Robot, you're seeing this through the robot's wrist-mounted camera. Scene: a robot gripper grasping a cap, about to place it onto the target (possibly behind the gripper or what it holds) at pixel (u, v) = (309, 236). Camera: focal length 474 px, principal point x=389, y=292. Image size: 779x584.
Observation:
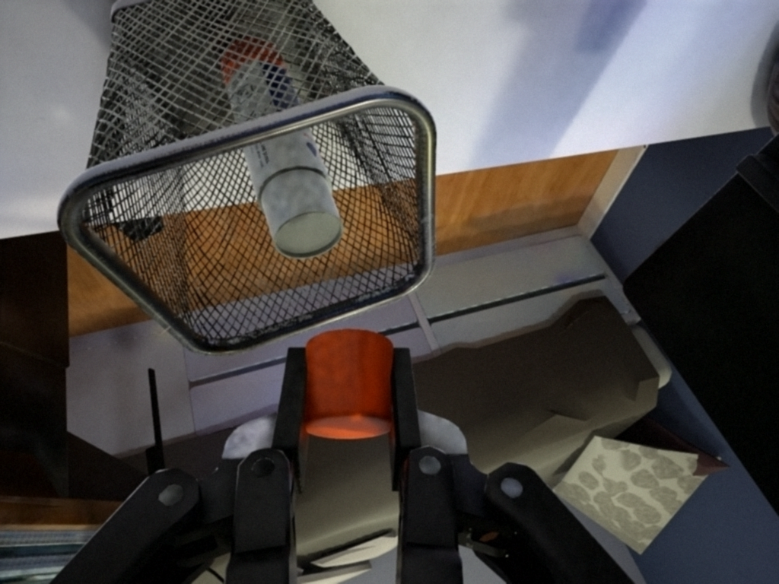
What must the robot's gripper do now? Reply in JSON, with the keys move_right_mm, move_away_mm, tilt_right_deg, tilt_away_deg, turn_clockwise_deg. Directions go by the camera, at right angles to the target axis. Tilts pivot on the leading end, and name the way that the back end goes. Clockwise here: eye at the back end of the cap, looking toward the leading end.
{"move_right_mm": -1.0, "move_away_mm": -10.6, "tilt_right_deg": 17, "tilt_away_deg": 1, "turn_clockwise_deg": 0}
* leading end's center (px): x=349, y=347
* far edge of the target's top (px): x=316, y=256
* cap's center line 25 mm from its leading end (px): x=349, y=427
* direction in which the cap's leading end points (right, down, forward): [-0.03, -0.86, 0.51]
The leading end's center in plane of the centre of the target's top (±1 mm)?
no
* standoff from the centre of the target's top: 38.5 mm
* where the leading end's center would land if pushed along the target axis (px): x=318, y=253
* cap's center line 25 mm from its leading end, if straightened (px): x=375, y=422
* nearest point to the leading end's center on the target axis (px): x=342, y=334
